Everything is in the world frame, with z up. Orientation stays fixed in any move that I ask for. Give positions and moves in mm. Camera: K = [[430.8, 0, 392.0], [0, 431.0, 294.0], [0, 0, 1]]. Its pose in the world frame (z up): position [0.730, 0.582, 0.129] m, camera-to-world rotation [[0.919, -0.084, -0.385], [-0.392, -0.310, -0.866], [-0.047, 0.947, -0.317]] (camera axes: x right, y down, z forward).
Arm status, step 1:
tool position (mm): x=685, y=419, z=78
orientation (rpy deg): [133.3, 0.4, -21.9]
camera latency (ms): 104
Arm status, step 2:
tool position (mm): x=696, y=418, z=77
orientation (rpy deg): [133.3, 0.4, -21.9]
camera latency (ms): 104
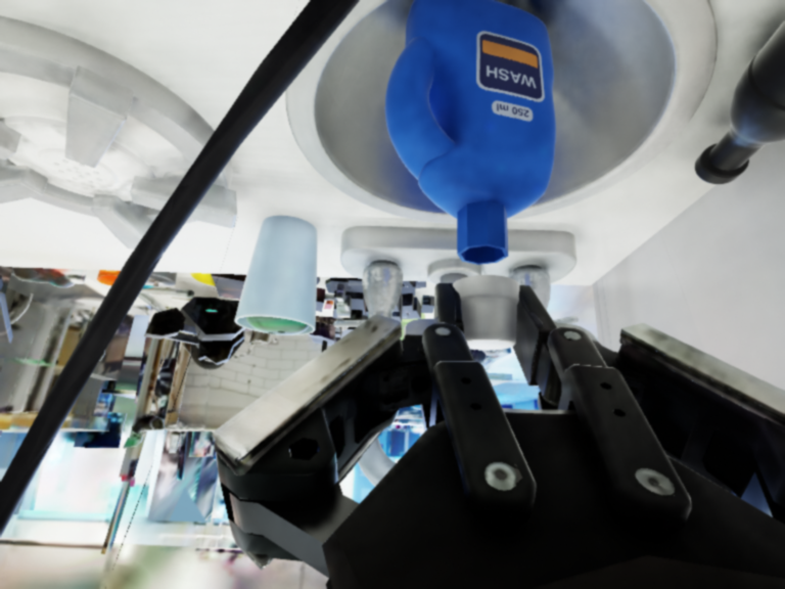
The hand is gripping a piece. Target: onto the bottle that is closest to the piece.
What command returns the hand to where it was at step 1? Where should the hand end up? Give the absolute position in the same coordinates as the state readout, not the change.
x=685, y=419, z=78
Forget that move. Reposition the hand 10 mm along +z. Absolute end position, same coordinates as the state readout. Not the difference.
x=696, y=418, z=87
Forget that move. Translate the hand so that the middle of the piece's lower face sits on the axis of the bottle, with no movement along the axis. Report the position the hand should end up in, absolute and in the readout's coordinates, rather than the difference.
x=695, y=417, z=77
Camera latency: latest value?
104 ms
